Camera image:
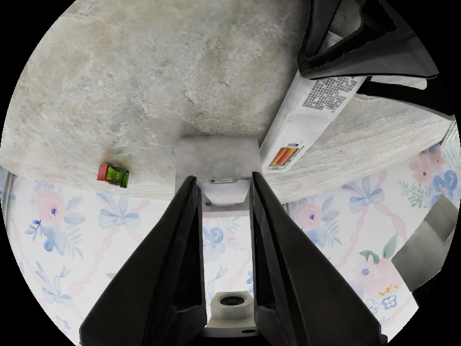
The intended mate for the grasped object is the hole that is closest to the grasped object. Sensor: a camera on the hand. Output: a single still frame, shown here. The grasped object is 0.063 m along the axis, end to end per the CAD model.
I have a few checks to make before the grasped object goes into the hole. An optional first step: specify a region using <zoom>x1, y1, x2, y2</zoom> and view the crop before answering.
<zoom>180, 150, 280, 250</zoom>
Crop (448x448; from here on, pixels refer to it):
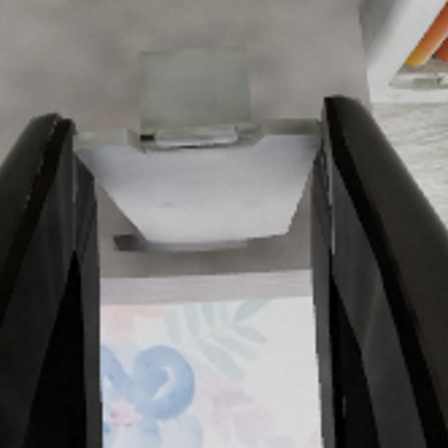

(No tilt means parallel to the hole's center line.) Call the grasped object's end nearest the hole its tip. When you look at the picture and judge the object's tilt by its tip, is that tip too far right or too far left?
The tip is too far right.

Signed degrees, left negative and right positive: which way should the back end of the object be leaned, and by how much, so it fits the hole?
+6°

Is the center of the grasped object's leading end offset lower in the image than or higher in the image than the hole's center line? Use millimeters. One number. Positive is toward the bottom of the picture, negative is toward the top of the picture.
1

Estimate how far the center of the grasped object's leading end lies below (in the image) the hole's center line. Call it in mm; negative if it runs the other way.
1

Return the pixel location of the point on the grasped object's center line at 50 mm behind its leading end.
[202, 161]

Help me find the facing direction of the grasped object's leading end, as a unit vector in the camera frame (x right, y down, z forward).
[0.02, 0.34, 0.94]

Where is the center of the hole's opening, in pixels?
[179, 241]

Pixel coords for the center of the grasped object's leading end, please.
[217, 234]

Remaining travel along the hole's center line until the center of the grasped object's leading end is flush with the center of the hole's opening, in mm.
Can't tell exactly from nearly end-on: roughly 6 to 21 mm. A side view would settle it.

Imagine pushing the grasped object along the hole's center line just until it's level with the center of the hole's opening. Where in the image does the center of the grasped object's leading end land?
[212, 246]

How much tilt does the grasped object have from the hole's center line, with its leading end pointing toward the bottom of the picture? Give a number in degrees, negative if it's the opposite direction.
-1
